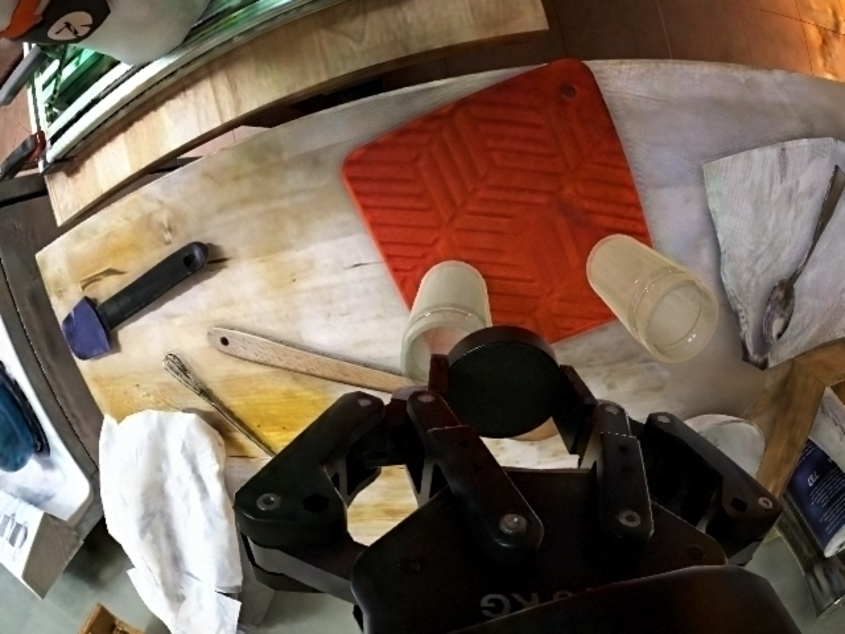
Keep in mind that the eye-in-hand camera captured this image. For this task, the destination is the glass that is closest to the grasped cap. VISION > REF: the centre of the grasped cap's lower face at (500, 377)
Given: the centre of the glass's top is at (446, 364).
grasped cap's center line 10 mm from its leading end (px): (502, 391)
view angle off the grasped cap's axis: 37 degrees
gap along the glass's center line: 18 mm
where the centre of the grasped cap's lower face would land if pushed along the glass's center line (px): (497, 356)

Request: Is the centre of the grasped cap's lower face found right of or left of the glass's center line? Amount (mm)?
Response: 24 mm right

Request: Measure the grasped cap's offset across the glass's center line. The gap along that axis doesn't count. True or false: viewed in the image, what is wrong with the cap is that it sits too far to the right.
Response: True

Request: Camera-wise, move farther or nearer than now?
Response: Farther
